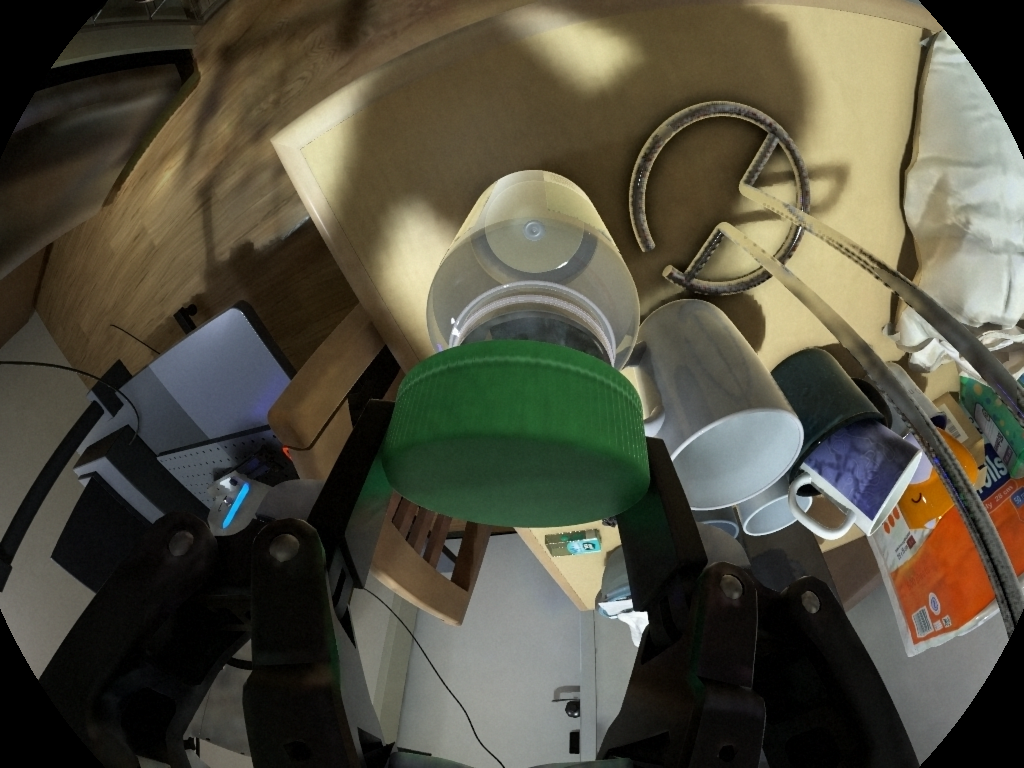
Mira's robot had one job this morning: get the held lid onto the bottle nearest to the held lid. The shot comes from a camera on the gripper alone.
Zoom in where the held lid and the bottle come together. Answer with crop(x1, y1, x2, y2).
crop(360, 170, 800, 610)
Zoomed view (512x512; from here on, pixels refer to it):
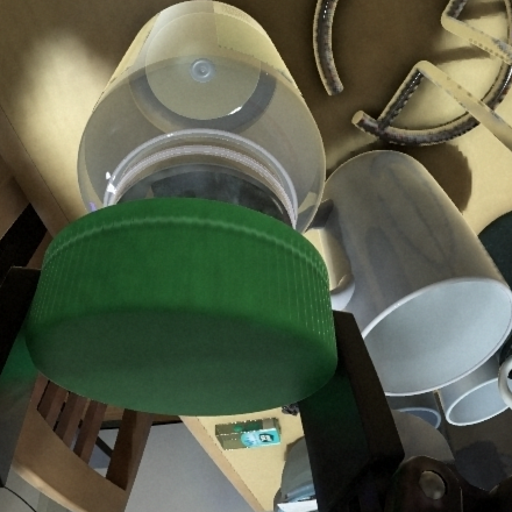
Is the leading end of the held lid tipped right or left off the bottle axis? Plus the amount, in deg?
1° right
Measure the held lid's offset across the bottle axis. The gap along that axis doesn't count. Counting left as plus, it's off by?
3.0 mm
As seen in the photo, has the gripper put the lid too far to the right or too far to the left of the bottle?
It has put it too far to the left.
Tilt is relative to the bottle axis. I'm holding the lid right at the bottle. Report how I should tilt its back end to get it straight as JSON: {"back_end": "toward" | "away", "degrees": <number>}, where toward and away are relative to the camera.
{"back_end": "toward", "degrees": 14}
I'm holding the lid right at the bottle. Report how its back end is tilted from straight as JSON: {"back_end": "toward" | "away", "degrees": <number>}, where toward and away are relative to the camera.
{"back_end": "away", "degrees": 14}
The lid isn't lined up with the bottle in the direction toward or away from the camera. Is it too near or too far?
Too near
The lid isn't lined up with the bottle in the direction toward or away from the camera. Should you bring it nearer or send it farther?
Farther
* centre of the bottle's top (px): (199, 246)
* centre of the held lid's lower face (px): (184, 292)
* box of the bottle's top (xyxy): [105, 164, 293, 310]
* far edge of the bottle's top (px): (196, 311)
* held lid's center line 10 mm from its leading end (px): (181, 336)
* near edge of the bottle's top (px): (203, 162)
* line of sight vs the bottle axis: 40°
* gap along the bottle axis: 23.3 mm
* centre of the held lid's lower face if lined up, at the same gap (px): (198, 315)
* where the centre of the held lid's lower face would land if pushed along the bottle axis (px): (188, 224)
